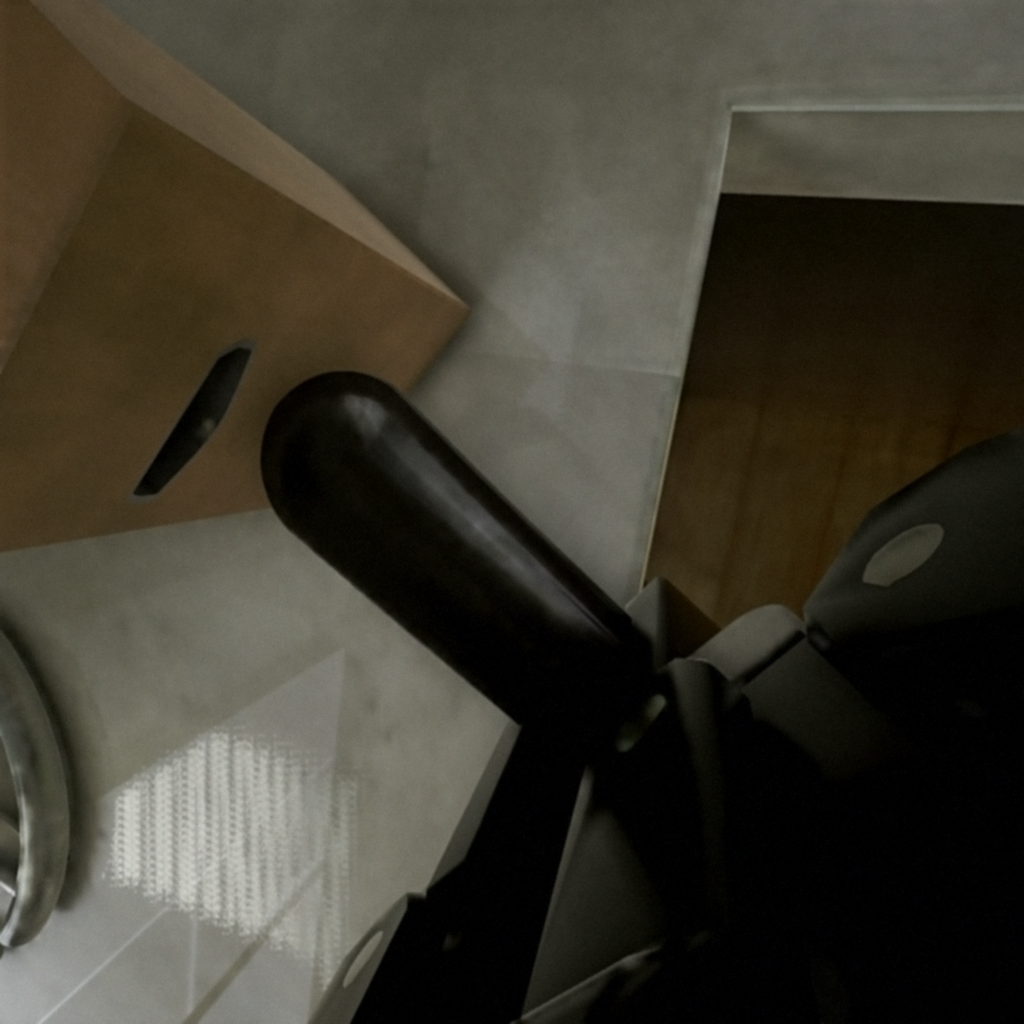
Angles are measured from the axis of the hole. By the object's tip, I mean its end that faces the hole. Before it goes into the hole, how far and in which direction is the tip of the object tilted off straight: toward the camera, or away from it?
6.2° toward the camera
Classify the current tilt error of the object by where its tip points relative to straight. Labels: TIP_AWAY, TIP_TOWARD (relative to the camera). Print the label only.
TIP_TOWARD
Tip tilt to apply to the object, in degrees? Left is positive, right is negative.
-7.3°
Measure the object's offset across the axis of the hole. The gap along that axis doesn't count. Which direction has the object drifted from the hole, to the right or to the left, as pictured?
It has drifted to the right.
